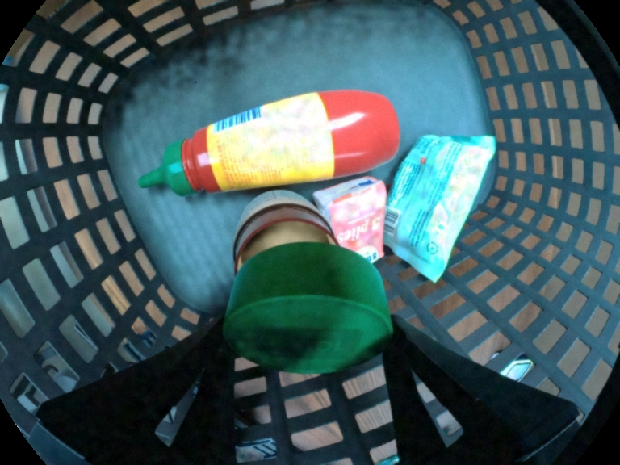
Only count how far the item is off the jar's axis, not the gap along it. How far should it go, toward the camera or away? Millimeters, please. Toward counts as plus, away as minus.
+4 mm
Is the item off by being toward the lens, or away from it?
Away from the lens, 4 mm.
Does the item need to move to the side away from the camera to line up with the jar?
No
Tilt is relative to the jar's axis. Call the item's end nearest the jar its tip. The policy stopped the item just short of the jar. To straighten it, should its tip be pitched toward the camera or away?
Its tip should be pitched away from the camera.
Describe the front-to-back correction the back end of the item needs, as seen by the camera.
Leaning toward the camera
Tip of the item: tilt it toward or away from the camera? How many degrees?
Away, 16°
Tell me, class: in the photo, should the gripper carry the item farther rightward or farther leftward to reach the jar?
It should carry it farther leftward.
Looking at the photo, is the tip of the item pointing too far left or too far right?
It's pointing too far right.
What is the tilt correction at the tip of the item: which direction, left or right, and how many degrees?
Left, 15°
